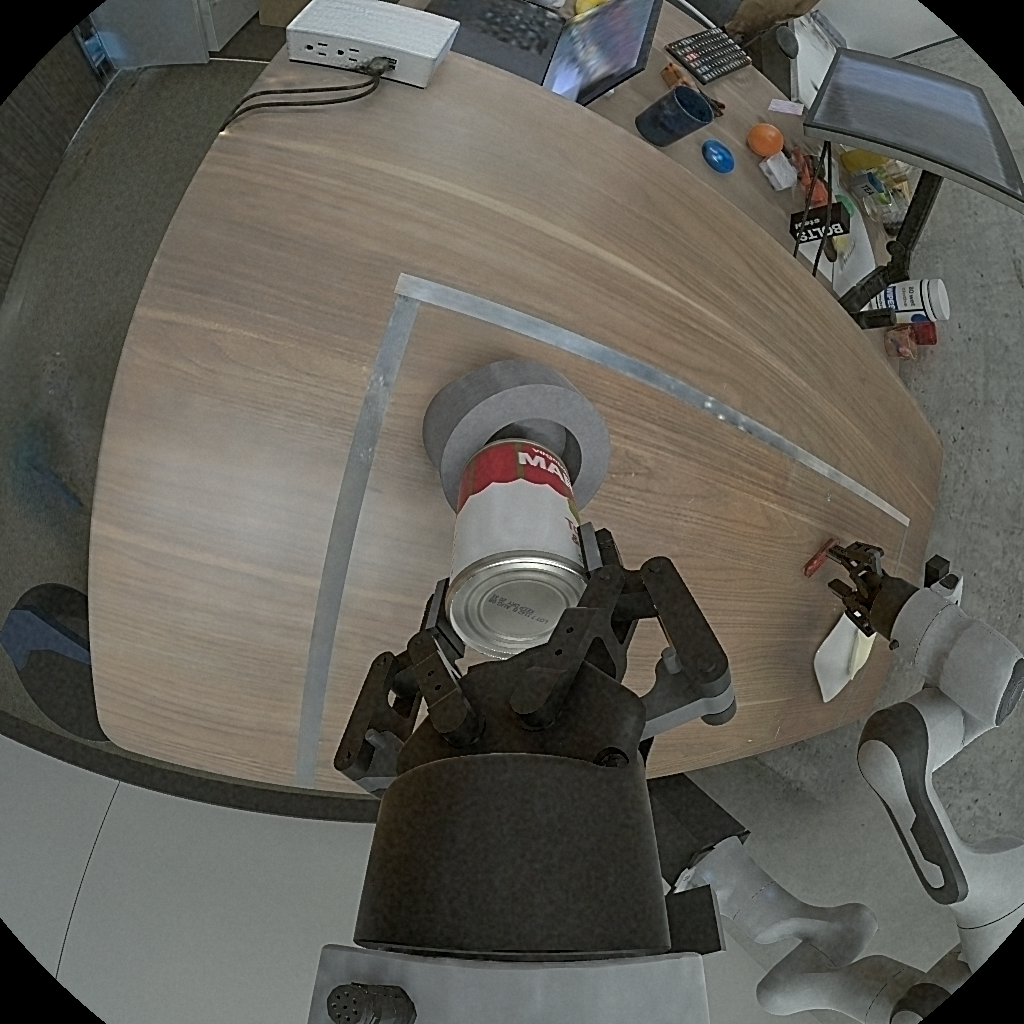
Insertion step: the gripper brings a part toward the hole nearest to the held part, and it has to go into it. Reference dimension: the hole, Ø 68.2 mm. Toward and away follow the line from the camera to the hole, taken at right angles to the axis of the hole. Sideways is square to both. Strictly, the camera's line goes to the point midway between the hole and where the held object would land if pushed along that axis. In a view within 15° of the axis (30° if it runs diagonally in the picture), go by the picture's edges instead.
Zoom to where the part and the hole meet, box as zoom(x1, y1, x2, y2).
zoom(350, 370, 640, 660)
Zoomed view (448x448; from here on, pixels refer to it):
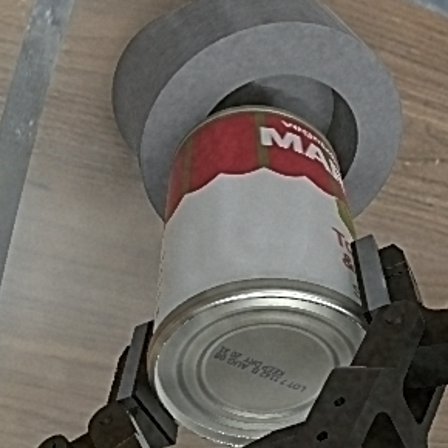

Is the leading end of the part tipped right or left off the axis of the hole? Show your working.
Leading end at [254, 180]
50 mm back along its center line: [259, 262]
If it were straight, that would be at [290, 262]
The difference has a component of 27.3 px left
At about 3.01 px/mm, that's 27.3 / 3.01 = 9.1 mm
Its back end leans asin(9.1 / 50) = 10° that way, so its leading end points right
Final answer: right

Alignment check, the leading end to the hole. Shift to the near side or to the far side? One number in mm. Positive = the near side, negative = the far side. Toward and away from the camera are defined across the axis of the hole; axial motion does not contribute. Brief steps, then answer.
Leading end at [254, 180], hole at [277, 151]
Gap along the axis ≈ 7.8 mm
Pushed straight in, it lands at [249, 170]
Its miss has a component of 4.1 px to the far side
Scale that way ≈ 2.06 px/mm
Offset = 4.1 / 2.06 = 2.0 mm
Final answer: 2.0

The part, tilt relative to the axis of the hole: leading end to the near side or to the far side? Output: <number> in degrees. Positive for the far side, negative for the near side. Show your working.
Leading end at [254, 180]
50 mm back along its center line: [259, 262]
If it were straight, that would be at [290, 262]
The difference has a component of 10.9 px to the near side
At about 2.19 px/mm, that's 10.9 / 2.19 = 5.0 mm
Its back end leans asin(5.0 / 50) = 6° that way, so its leading end points to the far side
Final answer: 6
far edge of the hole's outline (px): [305, 211]
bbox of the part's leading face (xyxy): [169, 104, 339, 248]
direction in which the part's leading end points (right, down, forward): [-0.03, -0.58, 0.81]
